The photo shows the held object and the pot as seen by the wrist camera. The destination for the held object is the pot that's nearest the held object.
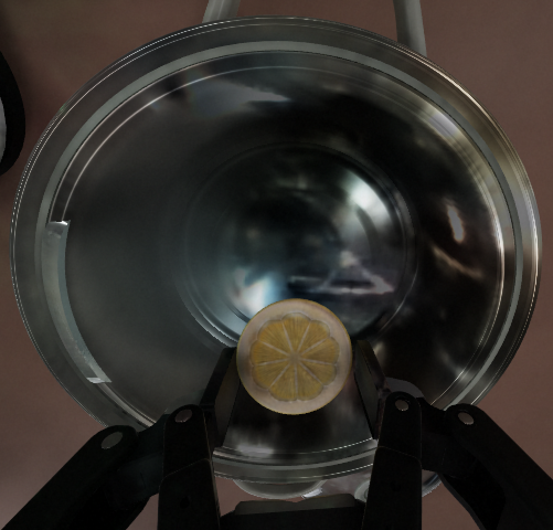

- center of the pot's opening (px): (294, 322)
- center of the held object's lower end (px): (295, 354)
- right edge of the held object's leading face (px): (351, 354)
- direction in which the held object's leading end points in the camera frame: [-0.04, -0.03, 1.00]
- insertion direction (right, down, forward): [-0.06, -0.38, 0.92]
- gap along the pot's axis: 10.6 mm
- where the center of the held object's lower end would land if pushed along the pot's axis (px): (295, 341)
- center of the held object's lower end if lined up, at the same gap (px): (294, 334)
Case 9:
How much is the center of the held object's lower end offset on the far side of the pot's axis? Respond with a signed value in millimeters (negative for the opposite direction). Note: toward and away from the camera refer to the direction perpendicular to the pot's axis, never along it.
12.5
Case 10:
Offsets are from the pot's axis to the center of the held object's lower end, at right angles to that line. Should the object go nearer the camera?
Yes
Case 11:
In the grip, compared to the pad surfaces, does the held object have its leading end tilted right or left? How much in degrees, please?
Can't tell exactly from this view: somewhere between 20.0 degrees left and 9.0 degrees right. A closer look or another angle would help.
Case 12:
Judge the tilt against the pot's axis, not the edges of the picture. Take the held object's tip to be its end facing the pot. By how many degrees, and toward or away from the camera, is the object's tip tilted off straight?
20.9 degrees, away from the camera.
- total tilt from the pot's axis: 20.9 degrees
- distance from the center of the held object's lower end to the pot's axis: 12.5 mm
